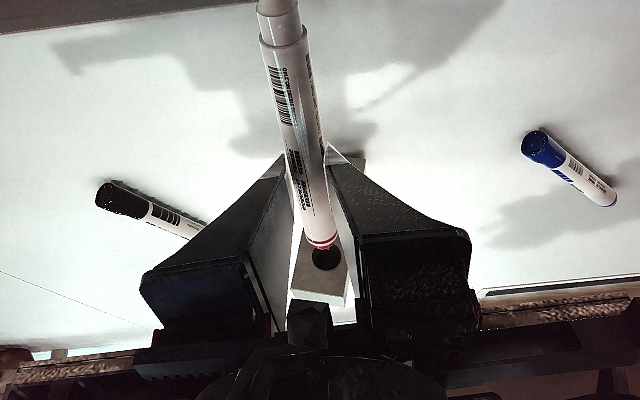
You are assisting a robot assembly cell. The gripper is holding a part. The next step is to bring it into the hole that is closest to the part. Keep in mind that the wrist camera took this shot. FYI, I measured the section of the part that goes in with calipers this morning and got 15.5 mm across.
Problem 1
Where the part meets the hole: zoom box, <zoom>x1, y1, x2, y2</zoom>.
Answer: <zoom>240, 190, 380, 330</zoom>
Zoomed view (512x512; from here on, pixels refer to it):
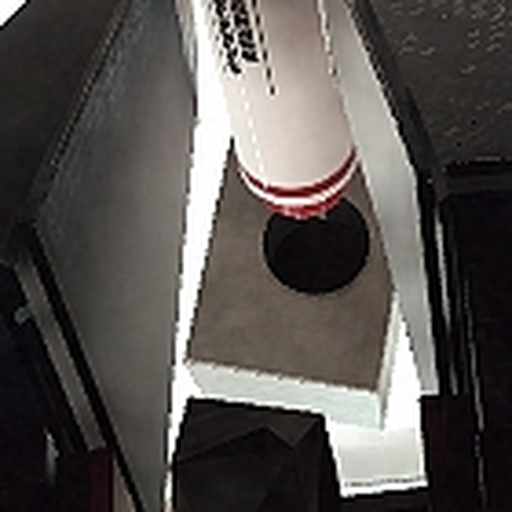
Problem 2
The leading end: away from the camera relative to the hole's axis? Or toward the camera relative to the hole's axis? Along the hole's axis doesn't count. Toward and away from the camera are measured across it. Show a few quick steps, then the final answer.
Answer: Leading end at (302, 181), hole at (316, 242)
Gap along the axis ≈ 34.6 mm
Pushed straight in, it lands at (320, 258)
Its miss has a component of 16.7 px toward the camera
Scale that way ≈ 6.38 px/mm
Offset = 16.7 / 6.38 = 2.6 mm
So: toward
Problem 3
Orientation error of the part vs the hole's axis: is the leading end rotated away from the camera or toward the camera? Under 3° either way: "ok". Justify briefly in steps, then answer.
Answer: If it were straight, the part would be seen about 20° from end-on
It's seen about 33° from end-on
Its rear end leans 33 - 20 = 13° away from the camera, so its leading end points toward the camera
So: toward
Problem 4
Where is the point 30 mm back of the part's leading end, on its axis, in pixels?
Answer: (275, 44)
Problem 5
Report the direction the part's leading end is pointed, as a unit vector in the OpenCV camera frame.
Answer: [0.11, 0.61, 0.79]
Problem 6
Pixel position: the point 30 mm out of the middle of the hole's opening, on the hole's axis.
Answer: (300, 175)
